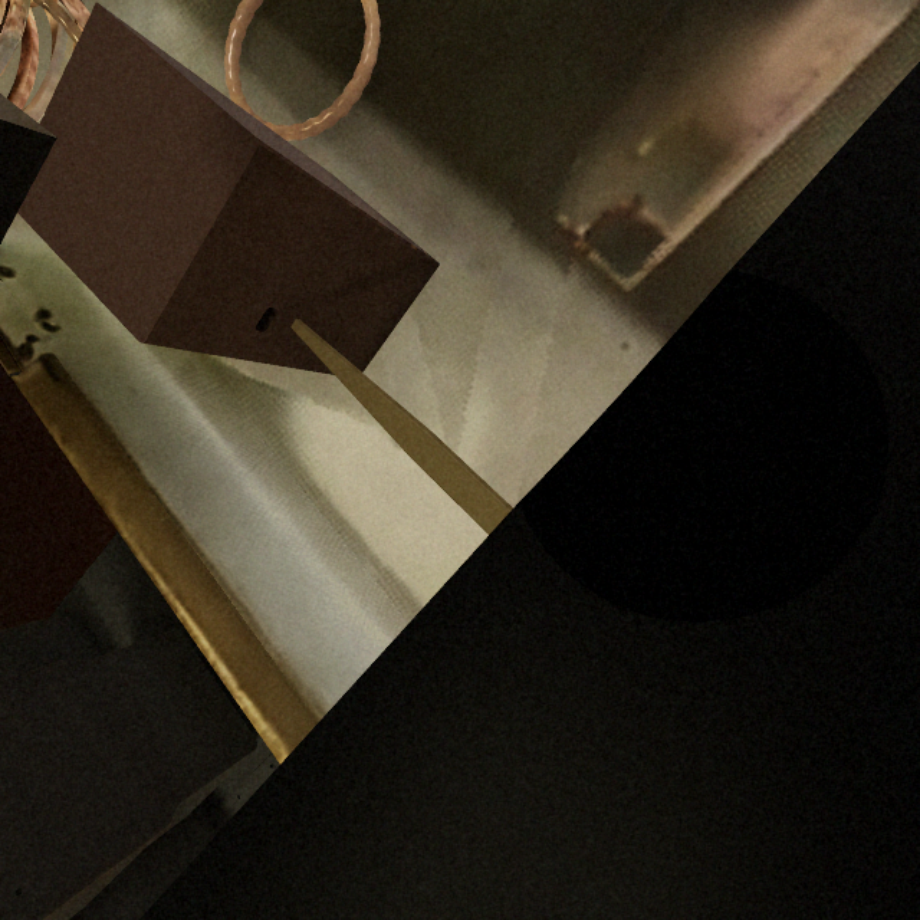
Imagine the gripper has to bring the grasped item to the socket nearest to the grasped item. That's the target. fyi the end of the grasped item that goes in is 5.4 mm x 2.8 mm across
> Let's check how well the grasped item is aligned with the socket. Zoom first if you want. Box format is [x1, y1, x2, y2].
[220, 220, 410, 410]
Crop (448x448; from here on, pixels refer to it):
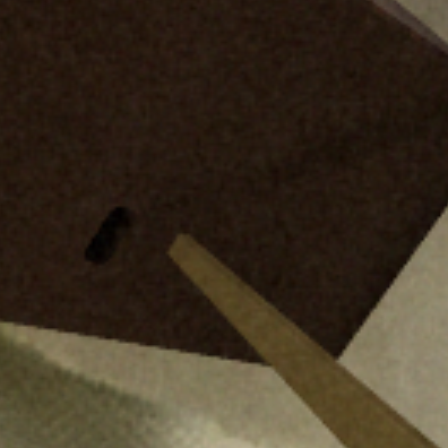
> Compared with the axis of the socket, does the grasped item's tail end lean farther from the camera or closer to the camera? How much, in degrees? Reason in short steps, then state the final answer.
If it were straight, the grasped item would be seen about 56° from end-on
It's seen about 57° from end-on
Its tail end leans 57 - 56 = 1° farther from the camera, so its leading end points closer to the camera
Answer: farther, 1°
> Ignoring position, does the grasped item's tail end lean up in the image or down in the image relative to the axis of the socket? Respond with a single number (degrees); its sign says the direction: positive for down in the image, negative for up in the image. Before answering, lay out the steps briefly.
Leading end at (178, 244)
20 mm back along its center line: (315, 375)
If it were straight, that would be at (315, 373)
The difference has a component of 1.8 px down in the image
At about 10.64 px/mm, that's 1.8 / 10.64 = 0.2 mm
Its tail end leans asin(0.2 / 20) = 1° that way, so its leading end points up in the image
Answer: +1
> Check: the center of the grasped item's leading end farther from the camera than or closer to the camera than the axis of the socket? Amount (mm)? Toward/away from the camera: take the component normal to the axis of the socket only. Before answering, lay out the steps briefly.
Leading end at (178, 244), socket at (110, 235)
Gap along the axis ≈ 4.0 mm
Pushed straight in, it lands at (152, 219)
Its miss has a component of 19.2 px farther from the camera
Scale that way ≈ 6.43 px/mm
Offset = 19.2 / 6.43 = 3.0 mm
Answer: farther, 3.0 mm
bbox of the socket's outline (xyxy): [83, 207, 136, 263]
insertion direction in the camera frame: [-0.71, -0.66, 0.24]
